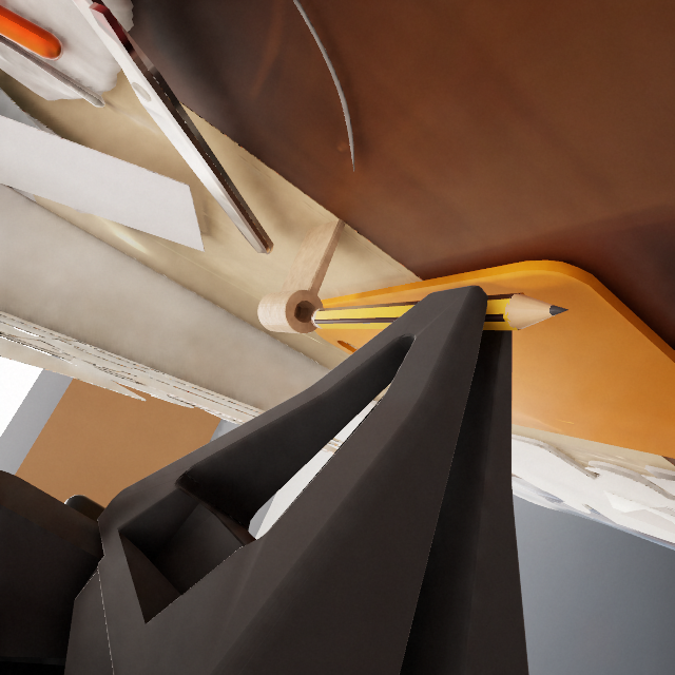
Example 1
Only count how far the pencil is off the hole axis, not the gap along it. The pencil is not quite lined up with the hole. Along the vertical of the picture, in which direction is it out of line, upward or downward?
Downward
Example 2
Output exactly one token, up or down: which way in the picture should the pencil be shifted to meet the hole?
up
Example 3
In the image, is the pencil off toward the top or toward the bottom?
Bottom
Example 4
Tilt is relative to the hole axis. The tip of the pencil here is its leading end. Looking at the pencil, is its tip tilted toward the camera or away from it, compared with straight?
away
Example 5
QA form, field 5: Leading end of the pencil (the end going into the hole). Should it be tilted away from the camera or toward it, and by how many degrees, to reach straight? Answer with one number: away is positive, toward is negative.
-4.4°
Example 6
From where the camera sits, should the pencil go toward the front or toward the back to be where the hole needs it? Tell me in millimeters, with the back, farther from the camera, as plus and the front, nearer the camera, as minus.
-0.7 mm
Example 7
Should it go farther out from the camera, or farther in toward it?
Farther in toward the camera, 0.7 mm.
